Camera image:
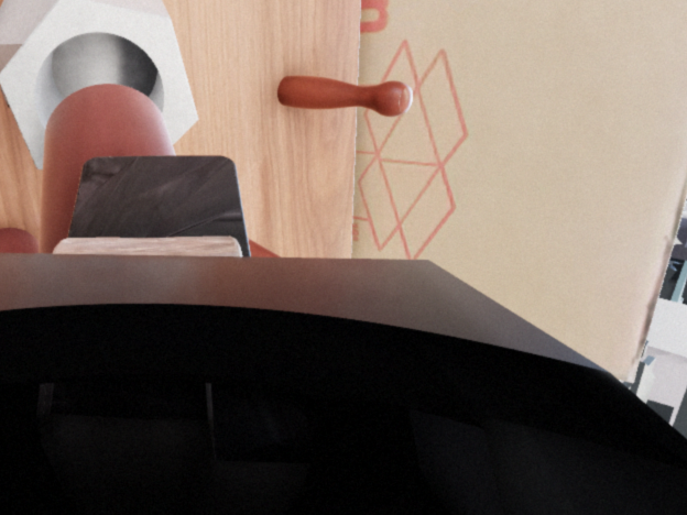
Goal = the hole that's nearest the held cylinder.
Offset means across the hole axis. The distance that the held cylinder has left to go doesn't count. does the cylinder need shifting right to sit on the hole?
no

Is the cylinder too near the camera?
No

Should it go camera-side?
Yes.

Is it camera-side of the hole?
No.

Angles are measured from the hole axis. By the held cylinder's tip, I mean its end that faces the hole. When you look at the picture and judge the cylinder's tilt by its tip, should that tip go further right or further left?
The tip should go further right.

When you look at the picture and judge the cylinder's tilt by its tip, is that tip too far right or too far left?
The tip is too far left.

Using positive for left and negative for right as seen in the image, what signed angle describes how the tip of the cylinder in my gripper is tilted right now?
7°

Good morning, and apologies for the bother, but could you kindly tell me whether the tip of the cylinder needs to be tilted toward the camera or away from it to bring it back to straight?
Away

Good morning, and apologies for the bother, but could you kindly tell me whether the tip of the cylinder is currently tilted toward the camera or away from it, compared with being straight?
Toward
